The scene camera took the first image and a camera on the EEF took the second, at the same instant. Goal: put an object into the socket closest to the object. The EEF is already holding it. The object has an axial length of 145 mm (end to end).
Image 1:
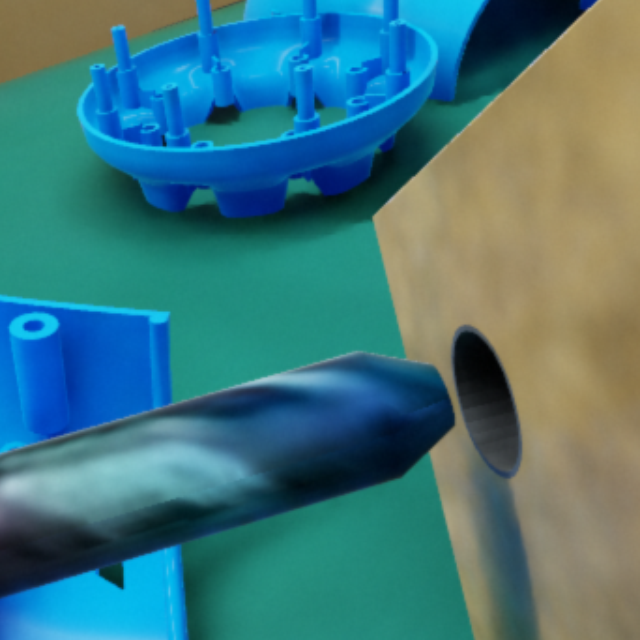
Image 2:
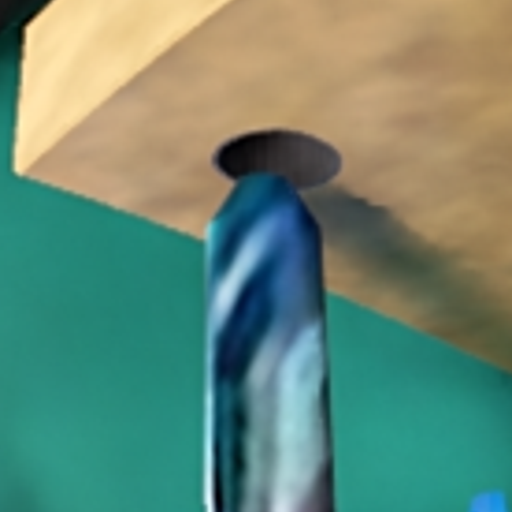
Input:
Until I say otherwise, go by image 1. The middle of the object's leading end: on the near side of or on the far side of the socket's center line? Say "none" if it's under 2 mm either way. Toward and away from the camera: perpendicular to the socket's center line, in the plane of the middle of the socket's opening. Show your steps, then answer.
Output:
Image 1: leading end at [442, 395], socket at [484, 401]
Image 2: leading end at [263, 183], socket at [277, 161]
Let g be the gap along the axis, d the offset away from image 1's camera, and s the offset downward in image 1
s ≈ -1.4 mm
In image 1 it looks 3.2 mm out along the axis: 0.93 g + 0.36 d = 3.2
In image 2 it looks -1.5 mm across the axis (right is positive): -0.65 d + 0.76 s = -1.5
Solving: g = 3.2 mm, d = 0.7 mm
Final answer: none

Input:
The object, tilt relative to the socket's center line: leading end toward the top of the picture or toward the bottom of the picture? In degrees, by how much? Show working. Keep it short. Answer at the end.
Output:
Leading end at [442, 395]
30 mm back along its center line: [120, 490]
If it were straight, that would be at [115, 477]
The difference has a component of 14.4 px toward the bottom of the picture
At about 11.18 px/mm, that's 14.4 / 11.18 = 1.3 mm
Its tail end leans asin(1.3 / 30) = 2° that way, so its leading end points toward the top of the picture
Final answer: 2° up

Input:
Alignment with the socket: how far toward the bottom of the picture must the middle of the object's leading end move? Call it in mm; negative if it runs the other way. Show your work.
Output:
Leading end at [442, 395], socket at [484, 401]
Gap along the axis ≈ 3.2 mm
Pushed straight in, it lands at [477, 386]
Its miss has a component of 15.8 px toward the top of the picture
Scale that way ≈ 11.34 px/mm
Offset = 15.8 / 11.34 = 1.4 mm
Final answer: 1.4

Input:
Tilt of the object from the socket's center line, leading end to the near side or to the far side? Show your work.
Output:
If it were straight, the object would be seen about 71° from end-on
It's seen about 74° from end-on
Its tail end leans 74 - 71 = 3° to the far side, so its leading end points to the near side
Final answer: Near side
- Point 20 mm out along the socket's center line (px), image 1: [263, 456]
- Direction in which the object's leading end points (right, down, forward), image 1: [0.96, -0.28, -0.05]
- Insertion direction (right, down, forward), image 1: [0.97, -0.24, 0.00]
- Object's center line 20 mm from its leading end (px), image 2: [268, 351]
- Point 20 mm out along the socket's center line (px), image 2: [282, 319]
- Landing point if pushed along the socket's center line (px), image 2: [263, 159]

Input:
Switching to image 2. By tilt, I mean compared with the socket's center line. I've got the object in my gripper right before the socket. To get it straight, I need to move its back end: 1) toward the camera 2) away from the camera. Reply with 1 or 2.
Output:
1

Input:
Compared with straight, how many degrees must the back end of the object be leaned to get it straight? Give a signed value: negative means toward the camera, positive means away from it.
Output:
-4°
